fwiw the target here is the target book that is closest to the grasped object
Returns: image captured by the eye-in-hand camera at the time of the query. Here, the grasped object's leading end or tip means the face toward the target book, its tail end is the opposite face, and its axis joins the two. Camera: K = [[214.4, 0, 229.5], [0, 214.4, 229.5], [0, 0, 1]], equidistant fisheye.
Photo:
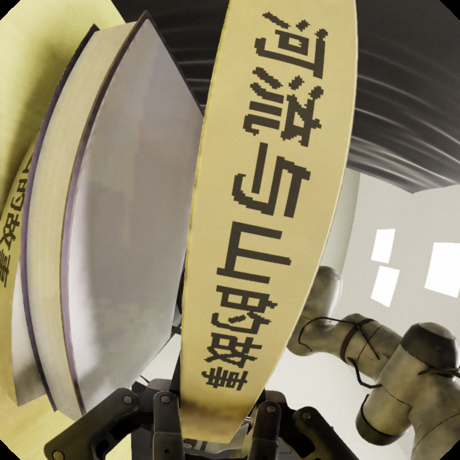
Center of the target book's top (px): [153, 256]
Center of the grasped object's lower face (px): [213, 244]
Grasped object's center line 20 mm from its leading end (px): [241, 250]
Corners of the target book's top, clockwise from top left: [147, 18], [214, 134], [170, 337], [93, 434]
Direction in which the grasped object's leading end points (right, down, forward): [-0.98, -0.17, 0.01]
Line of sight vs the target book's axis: 65.5°
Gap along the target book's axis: 39 mm
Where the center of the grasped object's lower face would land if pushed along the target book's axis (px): [162, 231]
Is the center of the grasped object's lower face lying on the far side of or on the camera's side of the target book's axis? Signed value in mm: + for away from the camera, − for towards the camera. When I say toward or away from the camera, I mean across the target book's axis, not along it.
5
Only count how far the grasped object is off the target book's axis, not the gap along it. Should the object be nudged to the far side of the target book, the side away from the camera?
No
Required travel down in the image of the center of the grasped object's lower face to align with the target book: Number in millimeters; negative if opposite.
19
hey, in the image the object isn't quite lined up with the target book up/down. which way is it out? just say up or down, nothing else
up
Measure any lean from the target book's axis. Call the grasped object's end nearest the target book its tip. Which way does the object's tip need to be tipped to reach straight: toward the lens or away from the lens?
Away from the lens, by 5.0°.
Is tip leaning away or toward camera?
toward
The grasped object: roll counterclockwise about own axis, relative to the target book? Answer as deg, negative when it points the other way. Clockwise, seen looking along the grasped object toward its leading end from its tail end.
13.7
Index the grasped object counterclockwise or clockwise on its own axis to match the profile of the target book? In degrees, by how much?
13.7° clockwise
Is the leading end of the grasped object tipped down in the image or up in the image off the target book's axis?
Down
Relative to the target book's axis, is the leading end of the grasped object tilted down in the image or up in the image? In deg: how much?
4.9° down
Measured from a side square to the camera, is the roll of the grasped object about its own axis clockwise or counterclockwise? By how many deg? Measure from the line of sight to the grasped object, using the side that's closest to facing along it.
22.6° counterclockwise
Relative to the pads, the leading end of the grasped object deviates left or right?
Left
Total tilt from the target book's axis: 7.0°
